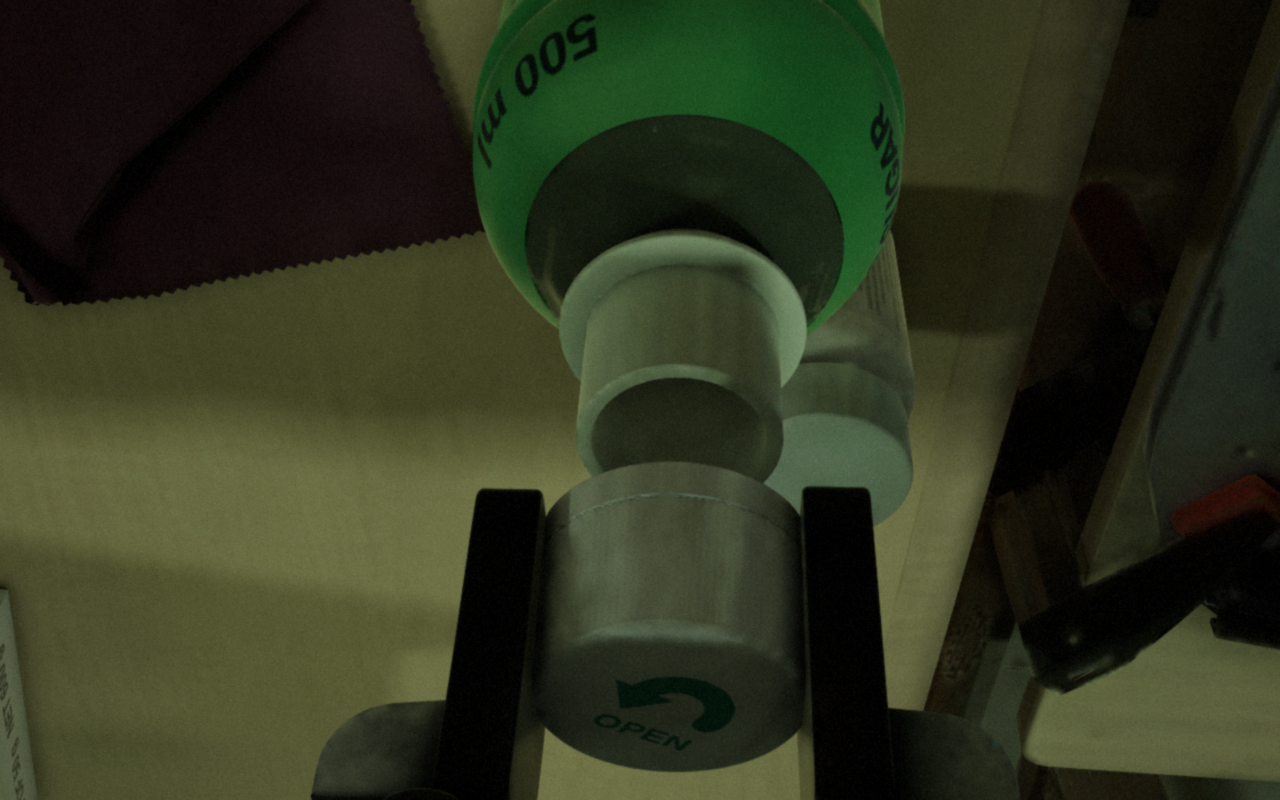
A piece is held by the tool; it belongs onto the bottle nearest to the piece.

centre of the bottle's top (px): [679, 443]
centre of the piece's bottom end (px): [674, 547]
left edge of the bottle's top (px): [574, 440]
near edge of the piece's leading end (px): [676, 460]
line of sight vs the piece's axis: 53°
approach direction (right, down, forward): [0.04, -0.68, 0.73]
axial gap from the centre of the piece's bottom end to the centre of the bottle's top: 15.0 mm
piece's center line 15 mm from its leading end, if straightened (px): [670, 654]
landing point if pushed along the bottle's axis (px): [677, 453]
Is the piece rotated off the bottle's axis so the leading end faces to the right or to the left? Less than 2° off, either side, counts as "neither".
neither
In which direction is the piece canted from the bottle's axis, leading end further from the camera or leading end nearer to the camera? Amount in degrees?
4° nearer
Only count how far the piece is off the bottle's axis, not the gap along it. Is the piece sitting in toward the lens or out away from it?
out
